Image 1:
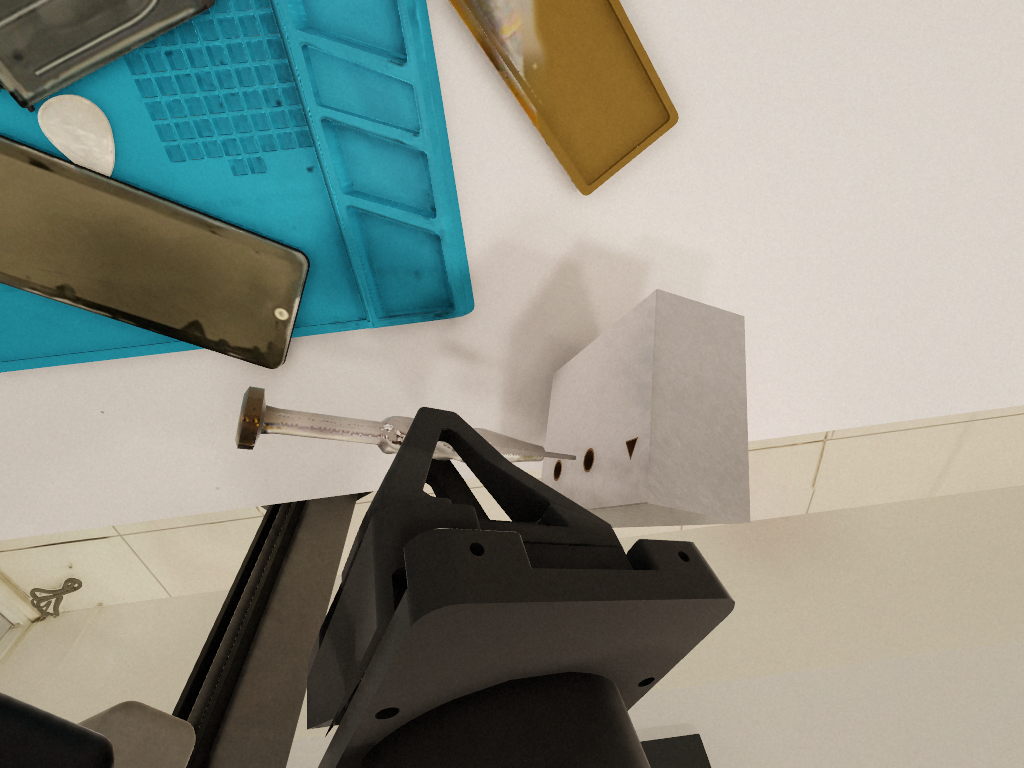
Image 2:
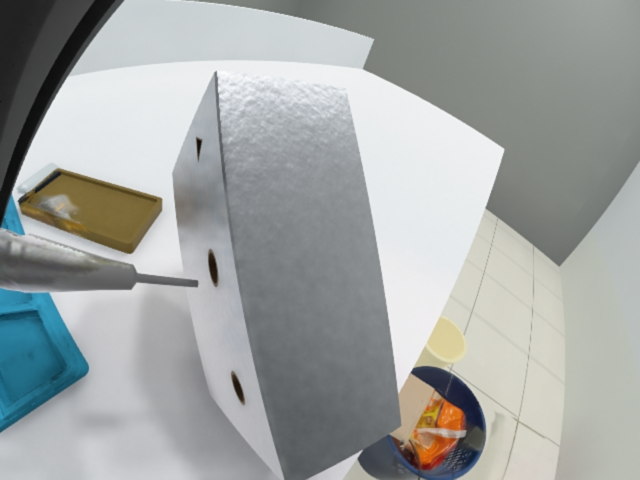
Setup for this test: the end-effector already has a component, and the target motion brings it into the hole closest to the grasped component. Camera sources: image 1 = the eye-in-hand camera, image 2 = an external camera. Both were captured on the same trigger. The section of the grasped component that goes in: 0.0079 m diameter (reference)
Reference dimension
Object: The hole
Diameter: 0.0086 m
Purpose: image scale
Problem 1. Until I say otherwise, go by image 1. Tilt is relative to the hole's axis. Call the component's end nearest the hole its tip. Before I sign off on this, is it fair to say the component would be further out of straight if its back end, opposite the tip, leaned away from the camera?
No
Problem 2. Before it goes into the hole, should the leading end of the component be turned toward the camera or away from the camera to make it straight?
toward
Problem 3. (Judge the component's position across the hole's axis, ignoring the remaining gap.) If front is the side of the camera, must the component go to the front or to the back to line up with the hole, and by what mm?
To the front, 3.6 mm.
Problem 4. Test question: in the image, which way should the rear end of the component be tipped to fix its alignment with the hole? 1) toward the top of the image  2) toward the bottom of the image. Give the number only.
1
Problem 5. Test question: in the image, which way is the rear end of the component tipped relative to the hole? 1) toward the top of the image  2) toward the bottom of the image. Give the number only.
2
